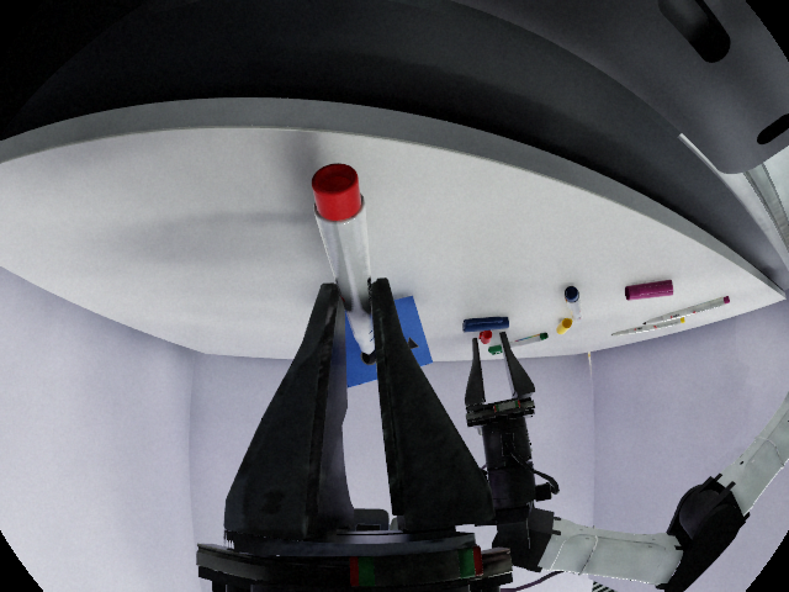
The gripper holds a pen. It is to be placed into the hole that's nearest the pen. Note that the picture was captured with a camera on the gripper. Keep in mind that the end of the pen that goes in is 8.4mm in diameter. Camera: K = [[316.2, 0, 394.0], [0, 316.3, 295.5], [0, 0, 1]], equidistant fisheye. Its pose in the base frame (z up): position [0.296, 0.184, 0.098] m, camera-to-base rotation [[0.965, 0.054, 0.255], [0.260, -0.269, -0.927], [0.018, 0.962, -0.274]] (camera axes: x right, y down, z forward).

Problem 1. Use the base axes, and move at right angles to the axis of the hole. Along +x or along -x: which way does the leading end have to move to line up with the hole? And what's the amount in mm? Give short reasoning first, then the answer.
Move right ≈ 0.8 mm, along [1.00, 0.00, 0.02]
Move down in the image ≈ 1.5 mm, along [-0.02, 0.00, 1.00]
x: 0.8 × 1.0 + 1.5 × -0.02 = 0.8 mm
Final answer: 0.8 mm +x
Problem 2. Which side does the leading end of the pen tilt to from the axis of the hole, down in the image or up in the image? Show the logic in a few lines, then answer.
Leading end at [369, 353]
50 mm back along its center line: [363, 325]
If it were straight, that would be at [390, 341]
The difference has a component of 15.6 px up in the image
At about 2.31 px/mm, that's 15.6 / 2.31 = 6.8 mm
Its back end leans asin(6.8 / 50) = 8° that way, so its leading end points down in the image
Final answer: down
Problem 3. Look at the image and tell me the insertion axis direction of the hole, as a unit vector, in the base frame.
[0.00, -1.00, 0.00]
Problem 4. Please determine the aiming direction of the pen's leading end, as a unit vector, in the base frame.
[0.23, -0.96, 0.14]
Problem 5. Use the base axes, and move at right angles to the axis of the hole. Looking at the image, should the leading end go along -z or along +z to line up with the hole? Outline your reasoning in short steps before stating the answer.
Move right ≈ 0.8 mm, along [1.00, 0.00, 0.02]
Move down in the image ≈ 1.5 mm, along [-0.02, 0.00, 1.00]
z: 0.8 × 0.02 + 1.5 × 1.0 = 1.5 mm
Final answer: +z
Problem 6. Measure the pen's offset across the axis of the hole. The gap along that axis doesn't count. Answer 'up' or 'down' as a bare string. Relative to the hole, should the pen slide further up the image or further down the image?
down
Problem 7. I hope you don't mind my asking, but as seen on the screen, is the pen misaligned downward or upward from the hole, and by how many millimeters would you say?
Upward, 1.5 mm
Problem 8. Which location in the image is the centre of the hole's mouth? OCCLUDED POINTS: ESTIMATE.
[369, 356]
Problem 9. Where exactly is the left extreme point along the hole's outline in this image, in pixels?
[361, 355]
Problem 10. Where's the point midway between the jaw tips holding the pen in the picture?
[359, 305]
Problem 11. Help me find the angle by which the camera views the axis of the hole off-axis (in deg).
12
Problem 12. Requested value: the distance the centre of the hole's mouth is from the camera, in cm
18.6 cm
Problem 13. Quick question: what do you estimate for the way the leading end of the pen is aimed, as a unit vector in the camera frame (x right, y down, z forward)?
[-0.02, 0.41, 0.91]
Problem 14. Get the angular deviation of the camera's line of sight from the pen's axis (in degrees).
14
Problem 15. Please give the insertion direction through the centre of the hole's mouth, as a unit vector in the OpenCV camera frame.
[-0.26, 0.27, 0.93]
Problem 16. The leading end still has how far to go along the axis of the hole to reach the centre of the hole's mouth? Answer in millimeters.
Hard to tell when looking along the axis: probably 0 to 8 mm. A side view would help.
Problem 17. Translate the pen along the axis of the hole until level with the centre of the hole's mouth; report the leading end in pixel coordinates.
[368, 353]
